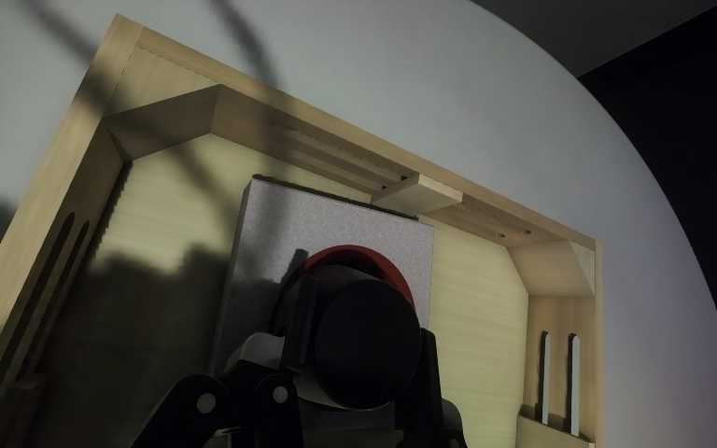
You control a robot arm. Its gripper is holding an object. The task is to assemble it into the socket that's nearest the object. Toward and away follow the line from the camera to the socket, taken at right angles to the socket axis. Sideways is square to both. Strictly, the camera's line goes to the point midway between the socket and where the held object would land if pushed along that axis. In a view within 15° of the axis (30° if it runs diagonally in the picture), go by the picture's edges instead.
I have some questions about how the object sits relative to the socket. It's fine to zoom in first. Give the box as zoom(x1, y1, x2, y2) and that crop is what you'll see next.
zoom(170, 128, 490, 448)
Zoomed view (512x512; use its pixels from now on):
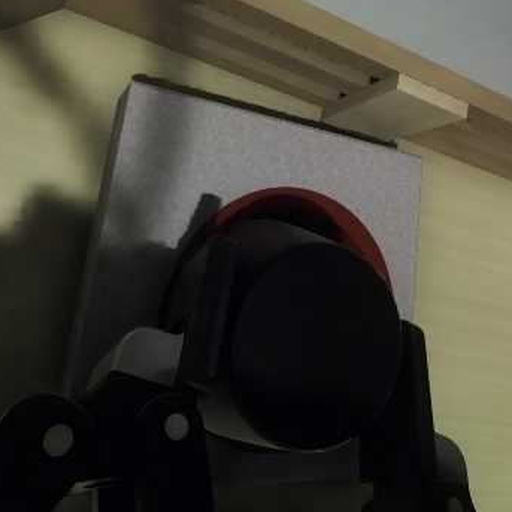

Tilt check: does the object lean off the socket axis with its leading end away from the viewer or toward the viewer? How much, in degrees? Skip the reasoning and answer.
Away, 1 deg

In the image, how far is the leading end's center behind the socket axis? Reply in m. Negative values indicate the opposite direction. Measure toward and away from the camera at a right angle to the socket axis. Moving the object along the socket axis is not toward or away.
-0.010

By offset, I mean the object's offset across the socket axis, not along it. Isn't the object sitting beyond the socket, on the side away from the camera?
No
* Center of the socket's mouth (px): [290, 314]
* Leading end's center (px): [260, 324]
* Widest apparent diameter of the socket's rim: 224 px
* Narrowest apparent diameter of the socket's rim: 191 px
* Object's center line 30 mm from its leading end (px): [307, 339]
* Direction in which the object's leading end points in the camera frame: [-0.45, 0.15, 0.88]
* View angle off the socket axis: 27 deg
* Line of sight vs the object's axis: 24 deg
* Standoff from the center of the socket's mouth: 0.002 m
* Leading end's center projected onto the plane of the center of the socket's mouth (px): [258, 323]
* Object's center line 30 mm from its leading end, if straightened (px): [309, 339]
